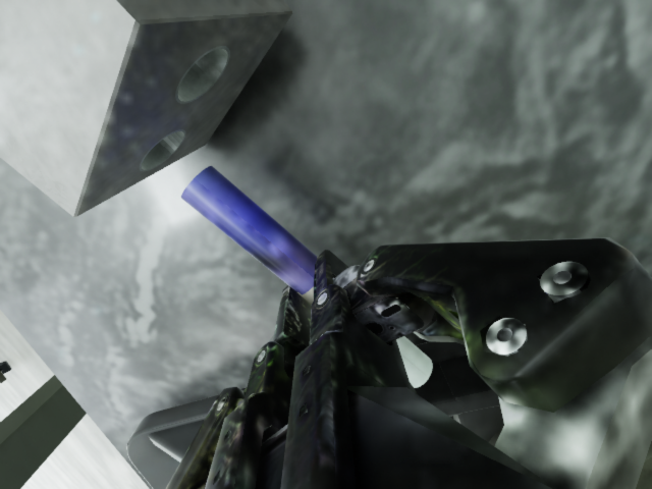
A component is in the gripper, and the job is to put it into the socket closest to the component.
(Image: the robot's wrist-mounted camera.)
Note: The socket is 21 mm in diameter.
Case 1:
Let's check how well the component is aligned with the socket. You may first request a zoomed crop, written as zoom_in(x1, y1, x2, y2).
zoom_in(130, 110, 340, 320)
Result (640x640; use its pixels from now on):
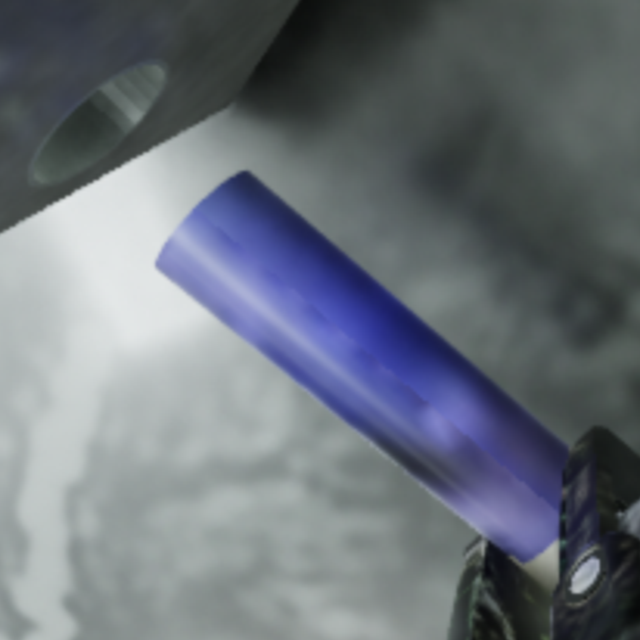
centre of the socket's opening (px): (100, 124)

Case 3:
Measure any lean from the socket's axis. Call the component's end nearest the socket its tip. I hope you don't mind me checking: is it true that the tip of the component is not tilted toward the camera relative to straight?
Yes

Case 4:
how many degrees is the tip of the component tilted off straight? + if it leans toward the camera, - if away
-4°
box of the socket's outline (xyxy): [33, 65, 163, 182]
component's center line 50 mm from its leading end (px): (493, 455)
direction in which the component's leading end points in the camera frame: [-0.75, -0.64, -0.18]
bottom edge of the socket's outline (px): (37, 181)
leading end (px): (201, 218)
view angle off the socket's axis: 74 deg
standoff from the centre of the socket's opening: 16.3 mm
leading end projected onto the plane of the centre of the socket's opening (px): (101, 123)
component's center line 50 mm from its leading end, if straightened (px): (471, 473)
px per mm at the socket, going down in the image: 7.9

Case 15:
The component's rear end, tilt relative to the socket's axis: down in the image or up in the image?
up
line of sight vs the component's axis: 76 deg
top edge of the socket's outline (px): (162, 69)
